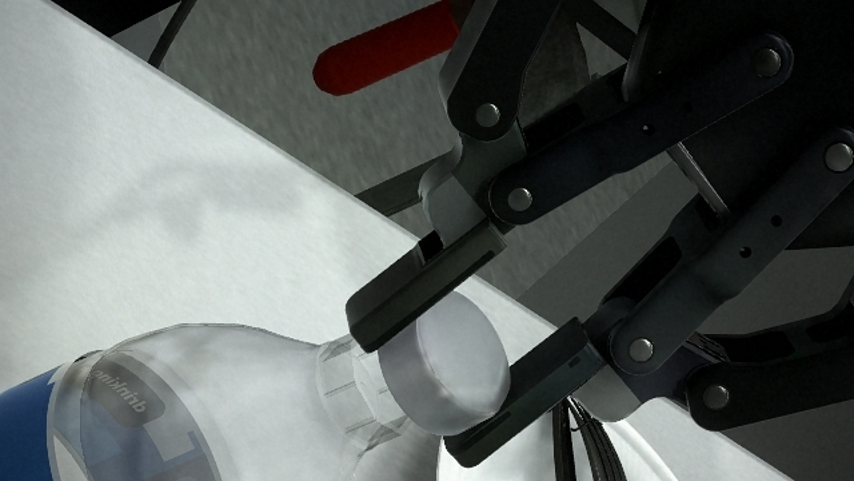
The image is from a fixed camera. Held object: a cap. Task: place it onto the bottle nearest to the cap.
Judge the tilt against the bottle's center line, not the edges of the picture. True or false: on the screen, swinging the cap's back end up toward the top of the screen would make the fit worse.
True
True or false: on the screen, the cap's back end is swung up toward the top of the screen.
True
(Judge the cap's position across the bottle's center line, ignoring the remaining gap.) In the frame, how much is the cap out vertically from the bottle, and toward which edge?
1.9 mm, toward the bottom edge
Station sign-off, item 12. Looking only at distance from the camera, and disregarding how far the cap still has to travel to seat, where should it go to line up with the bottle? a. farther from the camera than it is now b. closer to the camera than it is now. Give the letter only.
b
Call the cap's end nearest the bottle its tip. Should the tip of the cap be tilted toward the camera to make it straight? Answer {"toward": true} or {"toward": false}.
{"toward": true}
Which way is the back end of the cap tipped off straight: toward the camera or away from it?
The back end is tipped toward the camera.
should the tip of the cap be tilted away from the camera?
no
